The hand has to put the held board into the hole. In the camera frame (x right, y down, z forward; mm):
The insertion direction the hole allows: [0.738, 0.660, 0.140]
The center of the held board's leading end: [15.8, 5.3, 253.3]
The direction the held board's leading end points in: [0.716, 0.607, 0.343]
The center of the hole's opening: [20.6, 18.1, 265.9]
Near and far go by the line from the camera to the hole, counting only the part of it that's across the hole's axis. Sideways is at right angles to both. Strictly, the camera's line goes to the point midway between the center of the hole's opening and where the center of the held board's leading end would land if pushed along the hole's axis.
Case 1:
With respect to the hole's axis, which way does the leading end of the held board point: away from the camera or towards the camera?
away

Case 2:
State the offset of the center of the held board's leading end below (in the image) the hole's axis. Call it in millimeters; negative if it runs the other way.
-7

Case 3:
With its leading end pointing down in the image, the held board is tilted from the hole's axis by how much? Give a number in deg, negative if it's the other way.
-1

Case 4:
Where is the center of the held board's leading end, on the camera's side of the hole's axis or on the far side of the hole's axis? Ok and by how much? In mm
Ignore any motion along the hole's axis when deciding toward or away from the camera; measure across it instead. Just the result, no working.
camera's side, 11 mm
